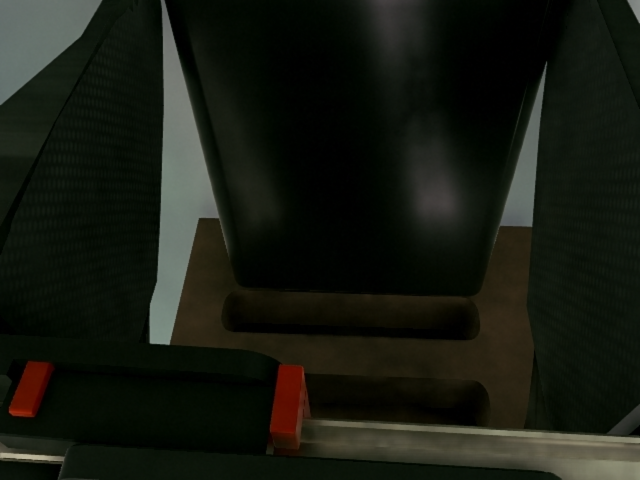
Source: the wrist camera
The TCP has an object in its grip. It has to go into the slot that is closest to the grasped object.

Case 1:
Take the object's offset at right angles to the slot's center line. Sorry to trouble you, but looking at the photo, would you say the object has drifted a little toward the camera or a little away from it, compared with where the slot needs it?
away
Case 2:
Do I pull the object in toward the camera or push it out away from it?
Pull it in toward the camera, 7 mm.
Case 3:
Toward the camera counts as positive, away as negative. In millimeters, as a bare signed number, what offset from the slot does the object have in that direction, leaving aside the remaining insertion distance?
-7
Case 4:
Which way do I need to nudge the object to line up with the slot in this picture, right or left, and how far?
Left, 2 mm
